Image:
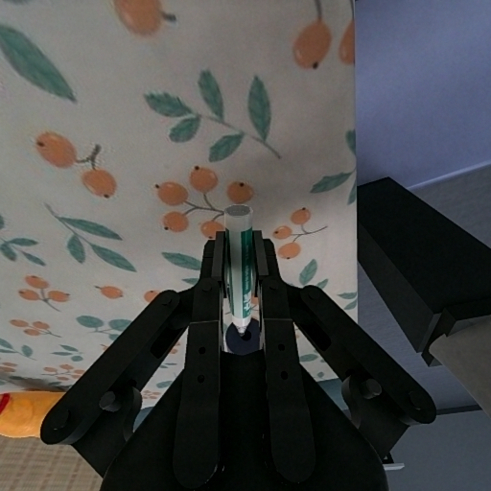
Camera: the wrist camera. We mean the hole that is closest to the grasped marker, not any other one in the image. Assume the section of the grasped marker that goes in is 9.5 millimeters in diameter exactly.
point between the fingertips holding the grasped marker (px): (239, 248)
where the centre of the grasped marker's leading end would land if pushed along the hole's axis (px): (241, 335)

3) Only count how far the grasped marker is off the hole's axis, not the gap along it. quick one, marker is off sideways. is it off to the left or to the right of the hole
to the left

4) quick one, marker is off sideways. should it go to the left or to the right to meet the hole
to the right
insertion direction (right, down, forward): [0.02, 0.76, 0.65]
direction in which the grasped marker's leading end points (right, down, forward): [0.01, 0.80, 0.59]
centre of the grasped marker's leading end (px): (241, 334)

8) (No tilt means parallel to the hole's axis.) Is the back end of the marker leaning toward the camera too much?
No
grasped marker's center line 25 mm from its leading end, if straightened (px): (240, 320)
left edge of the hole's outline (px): (240, 335)

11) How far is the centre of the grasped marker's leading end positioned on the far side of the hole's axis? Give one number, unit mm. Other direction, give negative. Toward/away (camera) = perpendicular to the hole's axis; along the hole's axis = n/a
0.4
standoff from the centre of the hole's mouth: 1.0 mm

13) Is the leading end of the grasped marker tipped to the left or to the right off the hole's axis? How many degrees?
left, 1°
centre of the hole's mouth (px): (246, 335)
